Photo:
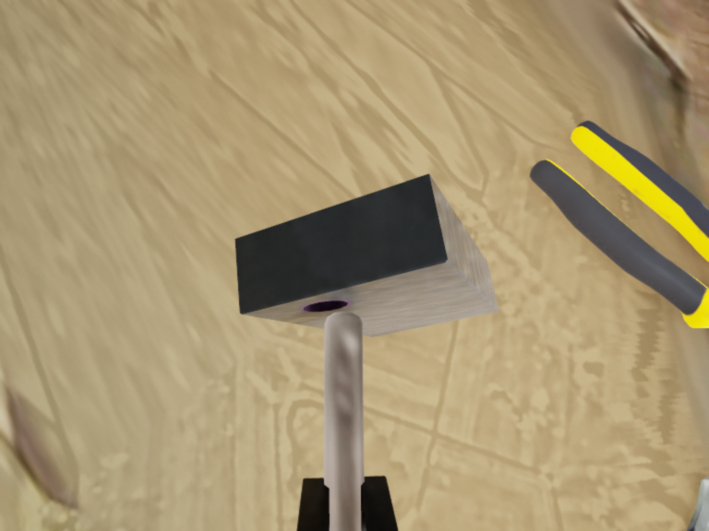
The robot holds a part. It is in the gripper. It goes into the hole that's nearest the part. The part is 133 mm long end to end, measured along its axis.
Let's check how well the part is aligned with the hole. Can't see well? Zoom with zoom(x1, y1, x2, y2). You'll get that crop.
zoom(220, 270, 410, 460)
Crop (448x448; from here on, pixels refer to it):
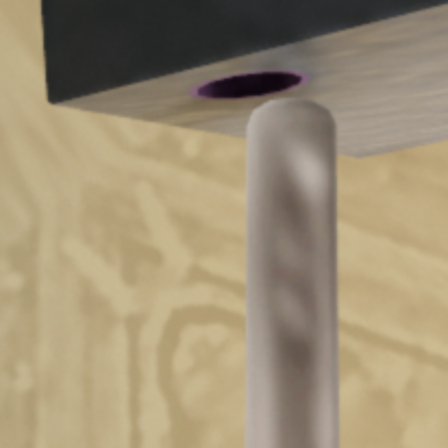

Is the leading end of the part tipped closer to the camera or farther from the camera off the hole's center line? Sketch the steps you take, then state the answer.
If it were straight, the part would be seen about 79° from end-on
It's seen about 85° from end-on
Its back end leans 85 - 79 = 6° farther from the camera, so its leading end points closer to the camera
Final answer: closer

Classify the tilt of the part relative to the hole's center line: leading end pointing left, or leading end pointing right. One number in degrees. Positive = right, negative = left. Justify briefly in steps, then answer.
Leading end at (290, 97)
30 mm back along its center line: (293, 328)
If it were straight, that would be at (321, 327)
The difference has a component of 27.8 px left
At about 7.78 px/mm, that's 27.8 / 7.78 = 3.6 mm
Its back end leans asin(3.6 / 30) = 7° that way, so its leading end points right
Final answer: 7

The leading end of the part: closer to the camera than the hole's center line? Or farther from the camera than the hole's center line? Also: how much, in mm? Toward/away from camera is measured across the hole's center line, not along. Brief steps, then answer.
Leading end at (290, 97), hole at (249, 85)
Gap along the axis ≈ 1.9 mm
Pushed straight in, it lands at (288, 83)
Its miss has a component of 3.3 px farther from the camera
Scale that way ≈ 1.56 px/mm
Offset = 3.3 / 1.56 = 2.1 mm
Final answer: 2.1 mm farther

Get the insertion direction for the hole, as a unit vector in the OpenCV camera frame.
[-0.14, -0.95, 0.29]

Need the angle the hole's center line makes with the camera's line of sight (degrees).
78

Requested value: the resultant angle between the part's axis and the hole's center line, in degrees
10

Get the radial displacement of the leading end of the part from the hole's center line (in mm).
5.6
